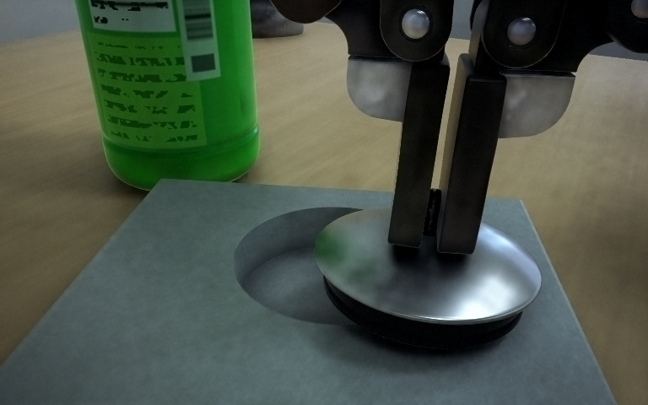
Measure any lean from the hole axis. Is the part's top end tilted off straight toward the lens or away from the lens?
Away from the lens, 4 degrees.
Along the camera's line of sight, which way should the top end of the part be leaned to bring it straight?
Toward the camera
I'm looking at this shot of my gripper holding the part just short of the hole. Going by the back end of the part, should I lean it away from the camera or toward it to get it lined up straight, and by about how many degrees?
Toward the camera, 4°
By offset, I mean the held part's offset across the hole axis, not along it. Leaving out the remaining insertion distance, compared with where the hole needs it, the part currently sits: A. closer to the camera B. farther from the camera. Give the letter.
A
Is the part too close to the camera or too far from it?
Too close
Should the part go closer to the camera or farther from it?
Farther
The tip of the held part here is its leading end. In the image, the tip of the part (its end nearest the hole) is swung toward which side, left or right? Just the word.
left
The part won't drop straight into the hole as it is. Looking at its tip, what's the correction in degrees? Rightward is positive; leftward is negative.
+2°
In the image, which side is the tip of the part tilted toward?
Left
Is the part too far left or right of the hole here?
right
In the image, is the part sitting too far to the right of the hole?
Yes
